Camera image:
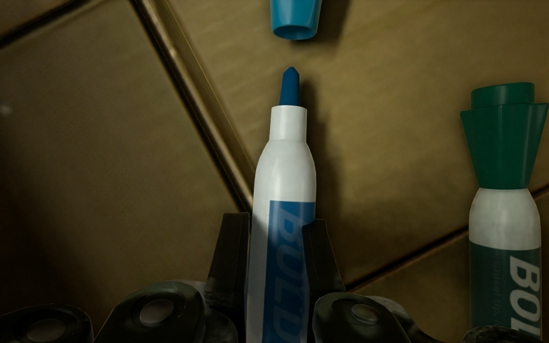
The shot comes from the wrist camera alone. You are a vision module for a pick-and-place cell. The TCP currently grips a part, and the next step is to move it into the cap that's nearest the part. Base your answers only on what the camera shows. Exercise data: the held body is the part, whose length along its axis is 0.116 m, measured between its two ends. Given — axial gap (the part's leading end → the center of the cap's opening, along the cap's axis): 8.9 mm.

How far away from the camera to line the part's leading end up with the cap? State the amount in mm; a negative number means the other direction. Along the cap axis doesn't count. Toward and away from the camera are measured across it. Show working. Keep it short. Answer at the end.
Leading end at [291, 67], cap at [294, 32]
Gap along the axis ≈ 8.9 mm
Pushed straight in, it lands at [293, 35]
Its miss has a component of 2.8 px away from the camera
Scale that way ≈ 1.22 px/mm
Offset = 2.8 / 1.22 = 2.3 mm
So: -2.3

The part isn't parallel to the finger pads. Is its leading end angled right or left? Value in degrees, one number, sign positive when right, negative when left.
2

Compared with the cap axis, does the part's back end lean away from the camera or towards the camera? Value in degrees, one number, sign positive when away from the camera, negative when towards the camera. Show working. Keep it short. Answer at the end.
If it were straight, the part would be seen about 77° from end-on
It's seen about 71° from end-on
Its back end leans 77 - 71 = 6° towards the camera, so its leading end points away from the camera
So: -6
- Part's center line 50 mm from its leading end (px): [282, 244]
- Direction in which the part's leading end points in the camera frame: [0.05, -1.00, 0.03]
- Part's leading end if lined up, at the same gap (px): [292, 65]
